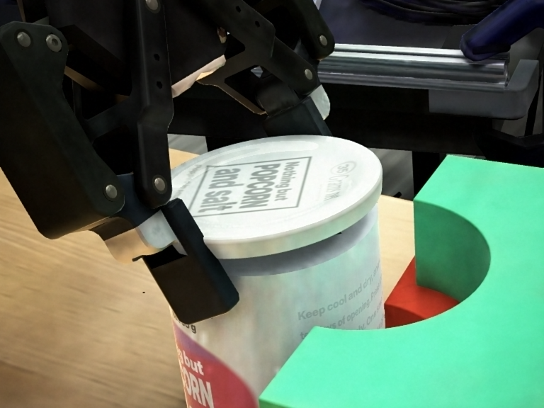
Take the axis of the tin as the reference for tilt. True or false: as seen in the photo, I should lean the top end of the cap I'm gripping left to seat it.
False
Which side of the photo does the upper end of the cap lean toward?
The left.
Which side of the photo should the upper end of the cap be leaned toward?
The right.
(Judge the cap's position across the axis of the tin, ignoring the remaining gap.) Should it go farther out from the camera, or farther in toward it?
Farther out from the camera, 3.2 mm.
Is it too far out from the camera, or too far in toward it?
Too far in toward the camera, 3.2 mm.
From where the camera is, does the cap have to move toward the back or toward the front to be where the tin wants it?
back
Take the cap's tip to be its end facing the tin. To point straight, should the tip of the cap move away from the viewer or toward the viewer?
away
